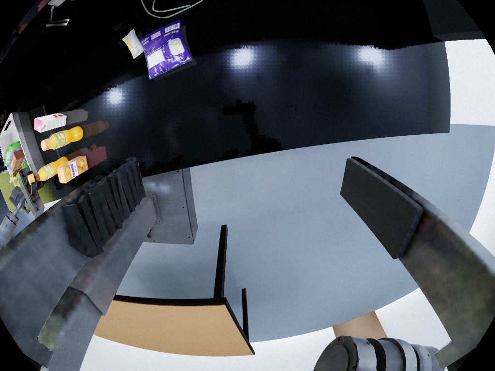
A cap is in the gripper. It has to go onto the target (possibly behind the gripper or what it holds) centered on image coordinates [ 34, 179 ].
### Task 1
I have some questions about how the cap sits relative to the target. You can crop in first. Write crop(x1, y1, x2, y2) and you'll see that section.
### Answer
crop(0, 130, 100, 230)
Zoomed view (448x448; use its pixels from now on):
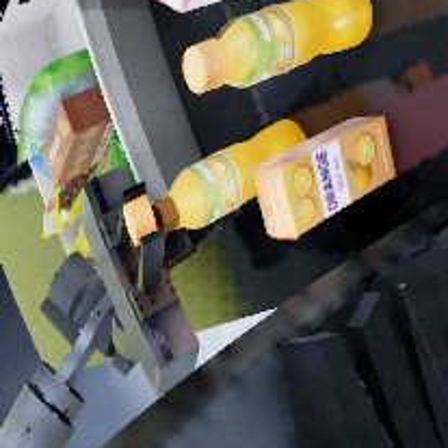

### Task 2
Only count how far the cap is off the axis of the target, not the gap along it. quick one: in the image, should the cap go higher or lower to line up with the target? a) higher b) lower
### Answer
b

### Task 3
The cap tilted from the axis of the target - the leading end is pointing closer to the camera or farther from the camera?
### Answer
Closer

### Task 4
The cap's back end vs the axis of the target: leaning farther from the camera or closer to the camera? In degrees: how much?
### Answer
17.3° farther

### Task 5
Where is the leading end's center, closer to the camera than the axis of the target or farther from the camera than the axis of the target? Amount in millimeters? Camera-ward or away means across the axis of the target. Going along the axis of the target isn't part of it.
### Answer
Can't tell exactly from this view: probably between 16.0 mm closer and 0.0 mm. A closer look or another angle would help.
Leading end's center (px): (150, 215)
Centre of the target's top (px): (156, 219)
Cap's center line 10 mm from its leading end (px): (139, 221)
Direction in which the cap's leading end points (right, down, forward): [0.26, -0.38, 0.89]
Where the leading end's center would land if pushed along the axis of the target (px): (157, 211)
